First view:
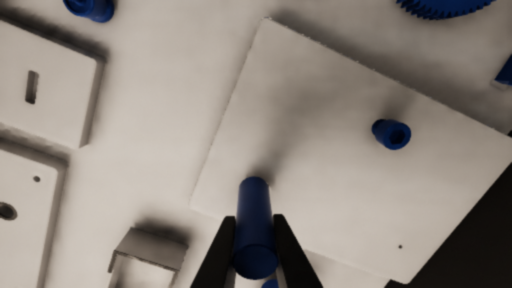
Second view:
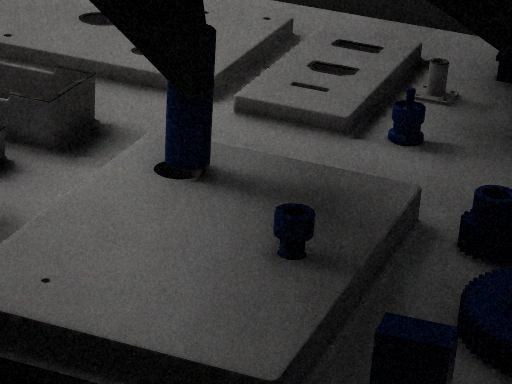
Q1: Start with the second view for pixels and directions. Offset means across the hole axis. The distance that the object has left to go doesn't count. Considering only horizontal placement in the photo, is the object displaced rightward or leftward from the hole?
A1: It's displaced rightward.

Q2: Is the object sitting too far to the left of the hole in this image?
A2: No

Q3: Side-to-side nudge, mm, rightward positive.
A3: -3.1 mm

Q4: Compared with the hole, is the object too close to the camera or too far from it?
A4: Too far

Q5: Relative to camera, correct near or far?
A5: Near

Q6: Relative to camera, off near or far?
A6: Far
